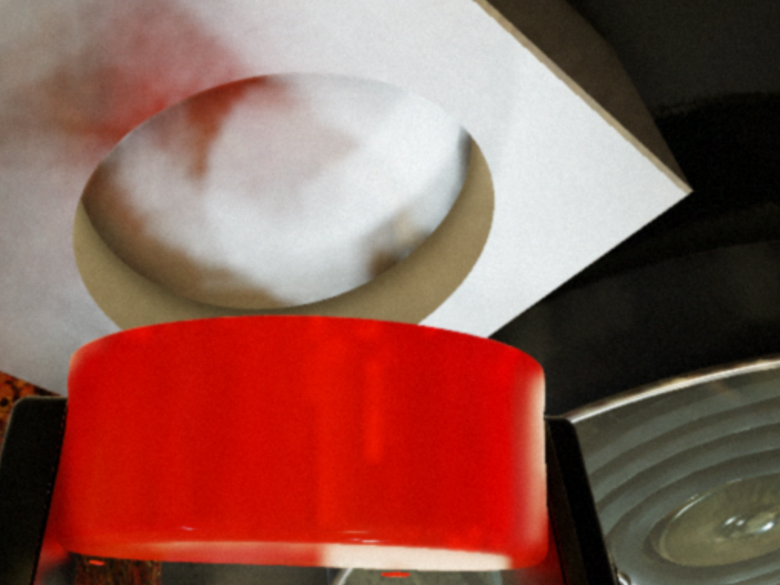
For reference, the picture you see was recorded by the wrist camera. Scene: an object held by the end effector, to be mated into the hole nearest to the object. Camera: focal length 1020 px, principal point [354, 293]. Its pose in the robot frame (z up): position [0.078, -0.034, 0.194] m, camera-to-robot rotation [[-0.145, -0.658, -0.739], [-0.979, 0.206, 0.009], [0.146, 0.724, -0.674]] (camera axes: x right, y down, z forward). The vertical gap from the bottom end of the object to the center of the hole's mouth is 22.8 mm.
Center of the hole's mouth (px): [289, 242]
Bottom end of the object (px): [308, 369]
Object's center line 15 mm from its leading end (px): [304, 493]
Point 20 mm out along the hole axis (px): [306, 353]
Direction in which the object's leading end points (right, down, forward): [0.02, -0.95, 0.30]
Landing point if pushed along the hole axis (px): [289, 241]
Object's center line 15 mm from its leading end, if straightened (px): [324, 472]

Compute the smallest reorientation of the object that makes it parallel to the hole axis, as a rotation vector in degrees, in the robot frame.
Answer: [13, 24, 0]

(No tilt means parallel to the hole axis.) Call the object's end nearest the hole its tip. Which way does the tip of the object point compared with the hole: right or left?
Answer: Right

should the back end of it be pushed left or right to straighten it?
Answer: right

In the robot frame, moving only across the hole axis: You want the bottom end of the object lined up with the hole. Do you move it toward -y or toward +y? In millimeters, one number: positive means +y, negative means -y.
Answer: 0

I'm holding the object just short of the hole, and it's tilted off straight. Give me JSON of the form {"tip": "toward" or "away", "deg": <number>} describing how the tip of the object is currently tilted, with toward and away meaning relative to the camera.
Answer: {"tip": "toward", "deg": 25}

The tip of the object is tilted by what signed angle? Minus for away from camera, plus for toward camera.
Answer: +25°

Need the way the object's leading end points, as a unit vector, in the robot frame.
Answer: [0.40, -0.21, -0.89]
